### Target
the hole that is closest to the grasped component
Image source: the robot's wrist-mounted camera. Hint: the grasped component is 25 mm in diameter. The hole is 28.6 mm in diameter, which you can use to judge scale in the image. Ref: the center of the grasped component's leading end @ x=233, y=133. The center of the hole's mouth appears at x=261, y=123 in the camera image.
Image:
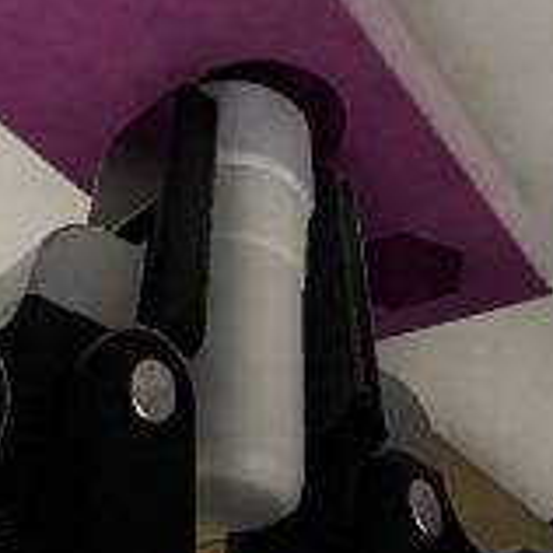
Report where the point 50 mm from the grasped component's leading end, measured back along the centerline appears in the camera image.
x=214, y=490
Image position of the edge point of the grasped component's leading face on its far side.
x=233, y=181
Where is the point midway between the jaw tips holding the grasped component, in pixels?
x=228, y=161
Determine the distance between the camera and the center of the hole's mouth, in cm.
11.7 cm
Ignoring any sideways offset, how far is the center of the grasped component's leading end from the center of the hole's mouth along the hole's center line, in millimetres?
2.5 mm
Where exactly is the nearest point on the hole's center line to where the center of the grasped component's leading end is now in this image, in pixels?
x=261, y=134
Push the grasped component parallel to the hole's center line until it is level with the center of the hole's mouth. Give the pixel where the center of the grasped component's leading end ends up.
x=234, y=122
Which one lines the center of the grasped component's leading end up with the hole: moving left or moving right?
Right
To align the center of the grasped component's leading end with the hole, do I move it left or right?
Right
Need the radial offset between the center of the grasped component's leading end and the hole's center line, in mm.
4.6 mm
